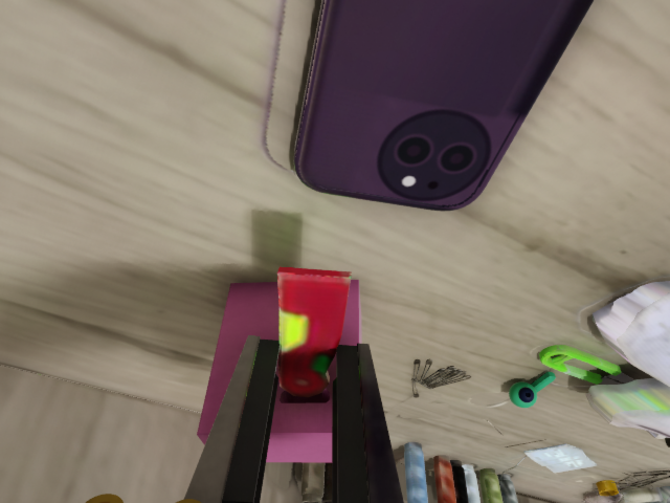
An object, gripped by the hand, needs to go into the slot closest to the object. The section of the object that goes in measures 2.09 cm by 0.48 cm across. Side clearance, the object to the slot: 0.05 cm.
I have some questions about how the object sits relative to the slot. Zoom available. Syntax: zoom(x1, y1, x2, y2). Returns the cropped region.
zoom(220, 250, 390, 420)
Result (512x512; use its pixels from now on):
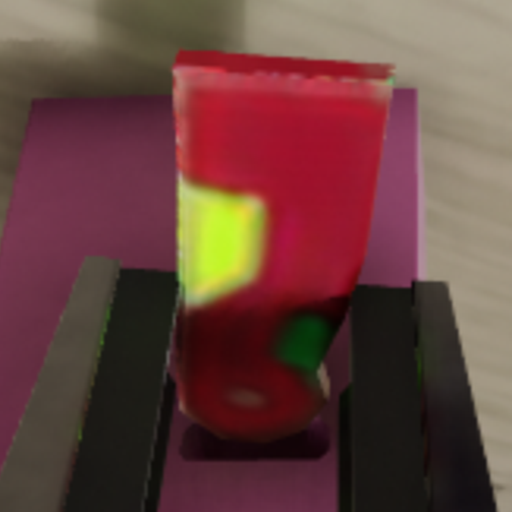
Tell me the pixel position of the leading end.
(248,431)
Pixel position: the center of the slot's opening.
(255,441)
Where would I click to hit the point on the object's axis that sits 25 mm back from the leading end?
(258,324)
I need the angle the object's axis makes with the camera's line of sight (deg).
31
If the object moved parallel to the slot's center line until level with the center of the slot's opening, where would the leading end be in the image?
(254,452)
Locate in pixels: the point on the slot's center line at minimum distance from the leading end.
(249,420)
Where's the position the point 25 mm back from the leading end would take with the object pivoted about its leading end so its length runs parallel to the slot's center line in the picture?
(222,340)
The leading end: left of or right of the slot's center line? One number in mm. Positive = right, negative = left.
-0.5
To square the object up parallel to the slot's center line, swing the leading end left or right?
Right
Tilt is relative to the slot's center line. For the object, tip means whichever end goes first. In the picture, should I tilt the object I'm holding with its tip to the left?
No
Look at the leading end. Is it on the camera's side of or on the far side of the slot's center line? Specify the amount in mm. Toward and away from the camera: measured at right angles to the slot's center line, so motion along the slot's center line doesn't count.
1.6 mm to the camera's side
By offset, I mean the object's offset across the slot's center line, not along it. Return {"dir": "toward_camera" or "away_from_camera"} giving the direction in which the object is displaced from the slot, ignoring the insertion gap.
{"dir": "toward_camera"}
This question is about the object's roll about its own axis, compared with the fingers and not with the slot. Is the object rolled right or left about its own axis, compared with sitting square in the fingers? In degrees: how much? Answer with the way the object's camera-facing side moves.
2 degrees right
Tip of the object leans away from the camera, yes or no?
No
